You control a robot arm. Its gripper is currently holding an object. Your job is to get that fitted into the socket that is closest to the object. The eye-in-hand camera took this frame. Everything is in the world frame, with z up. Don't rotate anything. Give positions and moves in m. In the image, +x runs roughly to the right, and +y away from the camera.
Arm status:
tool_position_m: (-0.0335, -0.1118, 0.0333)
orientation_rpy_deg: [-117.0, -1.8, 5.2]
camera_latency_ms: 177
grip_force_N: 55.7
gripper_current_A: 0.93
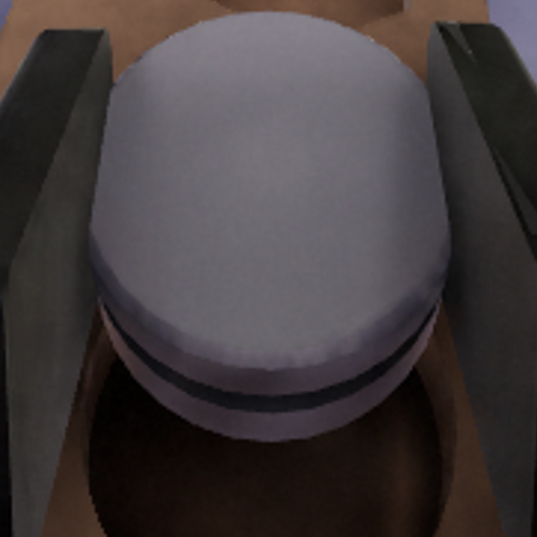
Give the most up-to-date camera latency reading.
177 ms
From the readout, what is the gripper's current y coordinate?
-0.1118
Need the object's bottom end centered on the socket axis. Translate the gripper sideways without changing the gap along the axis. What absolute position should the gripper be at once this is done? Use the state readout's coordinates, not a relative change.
(-0.0323, -0.1222, 0.0333)
